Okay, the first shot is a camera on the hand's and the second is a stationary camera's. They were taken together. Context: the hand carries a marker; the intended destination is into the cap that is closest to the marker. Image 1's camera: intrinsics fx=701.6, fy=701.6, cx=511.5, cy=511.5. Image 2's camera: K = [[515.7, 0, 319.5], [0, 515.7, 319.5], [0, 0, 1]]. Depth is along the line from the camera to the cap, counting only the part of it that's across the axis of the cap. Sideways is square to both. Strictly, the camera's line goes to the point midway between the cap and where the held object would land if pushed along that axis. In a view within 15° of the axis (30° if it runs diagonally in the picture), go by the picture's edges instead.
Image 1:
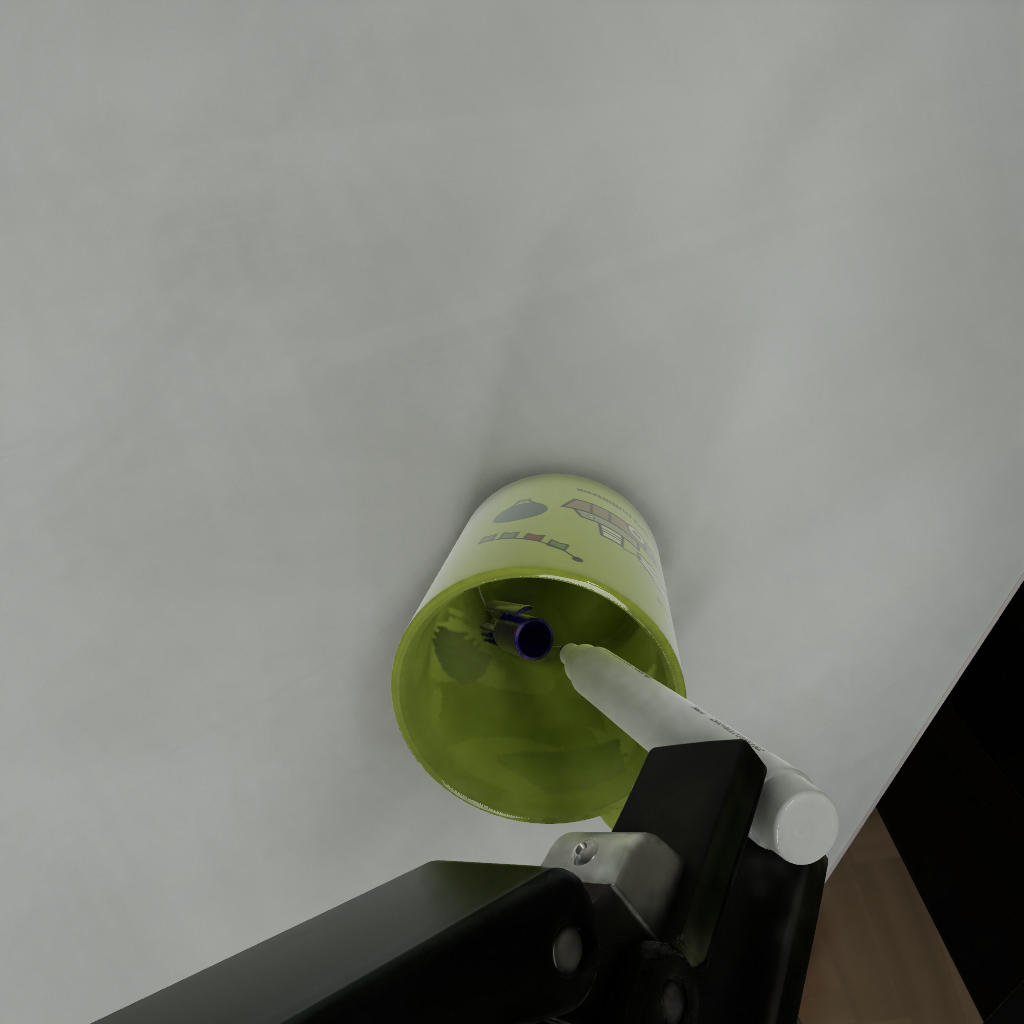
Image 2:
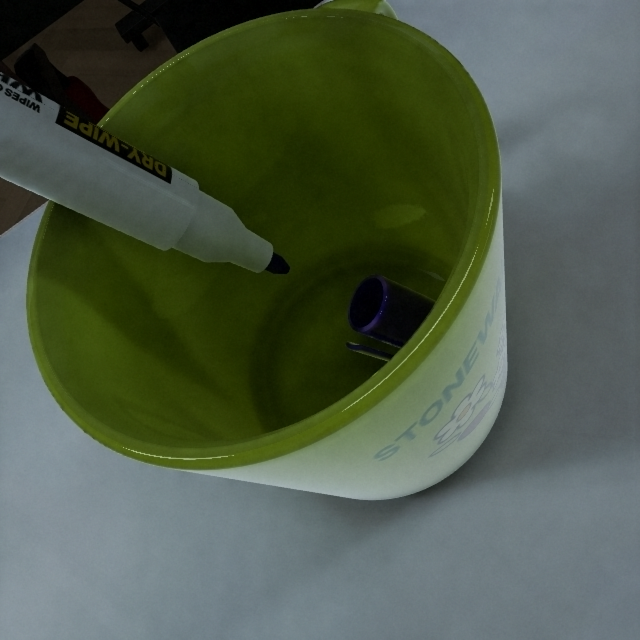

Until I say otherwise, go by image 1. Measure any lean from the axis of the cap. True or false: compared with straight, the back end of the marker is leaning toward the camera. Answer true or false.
true
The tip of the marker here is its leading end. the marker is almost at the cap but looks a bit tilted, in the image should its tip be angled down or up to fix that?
its tip should be angled down.
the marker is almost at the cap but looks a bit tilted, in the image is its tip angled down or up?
its tip is angled up.
